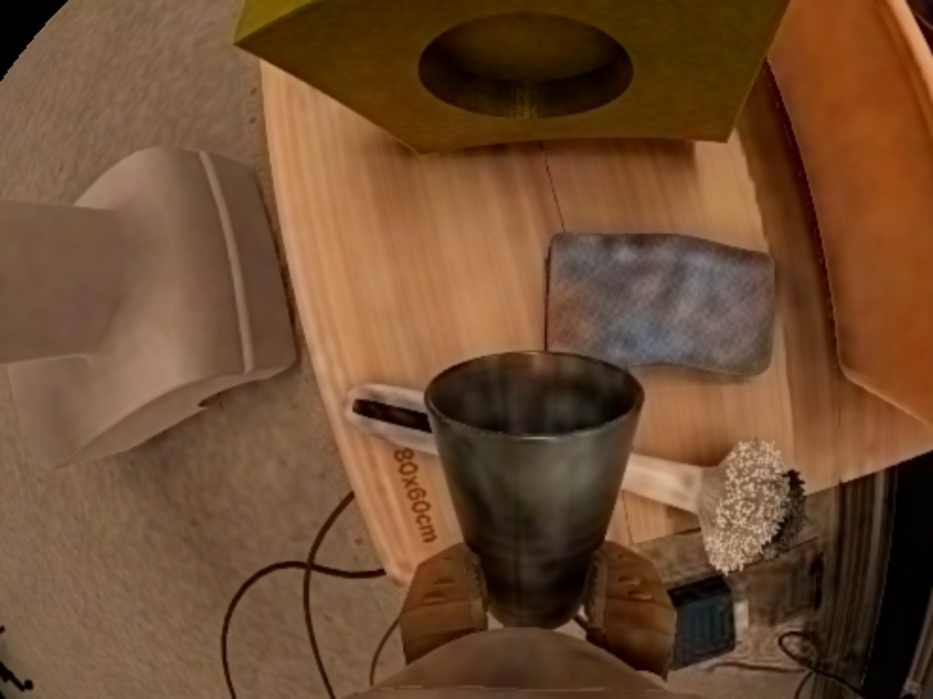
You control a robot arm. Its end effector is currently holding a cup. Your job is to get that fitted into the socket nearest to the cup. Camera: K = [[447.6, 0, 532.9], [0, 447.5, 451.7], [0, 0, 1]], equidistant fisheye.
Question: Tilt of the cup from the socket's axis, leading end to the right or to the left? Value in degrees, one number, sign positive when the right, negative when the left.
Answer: -0.9
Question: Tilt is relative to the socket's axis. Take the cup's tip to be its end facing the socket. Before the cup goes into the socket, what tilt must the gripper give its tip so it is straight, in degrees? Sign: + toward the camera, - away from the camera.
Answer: -14.3°
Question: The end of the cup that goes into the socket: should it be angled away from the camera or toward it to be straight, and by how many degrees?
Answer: Away from the camera, 14.3°
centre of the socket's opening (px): (525, 74)
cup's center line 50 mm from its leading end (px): (534, 502)
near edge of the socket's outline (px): (524, 12)
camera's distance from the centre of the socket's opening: 17.8 cm
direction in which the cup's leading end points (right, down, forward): [0.00, -0.86, -0.50]
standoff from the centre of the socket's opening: 114.4 mm
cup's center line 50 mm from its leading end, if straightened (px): (532, 519)
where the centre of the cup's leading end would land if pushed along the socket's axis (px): (538, 75)
